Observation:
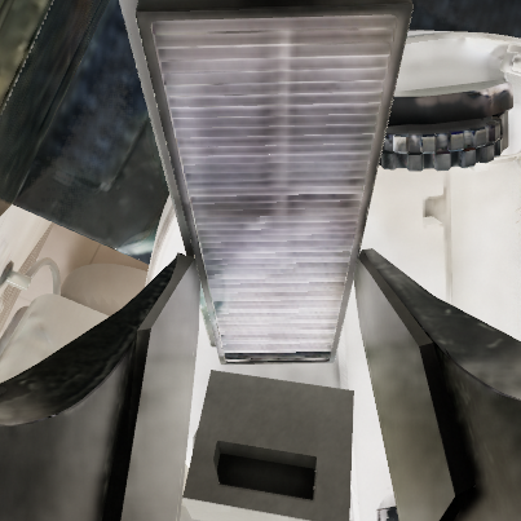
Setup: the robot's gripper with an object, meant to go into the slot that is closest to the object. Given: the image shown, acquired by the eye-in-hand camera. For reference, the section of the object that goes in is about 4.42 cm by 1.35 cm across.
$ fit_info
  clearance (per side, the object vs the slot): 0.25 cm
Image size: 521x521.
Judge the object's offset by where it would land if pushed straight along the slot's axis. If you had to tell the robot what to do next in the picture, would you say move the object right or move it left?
I'd say move it left.
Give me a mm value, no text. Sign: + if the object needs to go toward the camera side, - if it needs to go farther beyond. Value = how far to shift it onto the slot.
10.7
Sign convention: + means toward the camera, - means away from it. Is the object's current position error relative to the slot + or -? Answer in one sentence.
The error is -.
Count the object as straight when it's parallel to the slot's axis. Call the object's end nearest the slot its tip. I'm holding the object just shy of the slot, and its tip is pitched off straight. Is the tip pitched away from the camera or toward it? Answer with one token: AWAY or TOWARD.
AWAY
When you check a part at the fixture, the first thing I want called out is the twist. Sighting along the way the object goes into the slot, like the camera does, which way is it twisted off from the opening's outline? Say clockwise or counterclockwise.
counterclockwise
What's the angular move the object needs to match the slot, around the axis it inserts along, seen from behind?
9 degrees clockwise
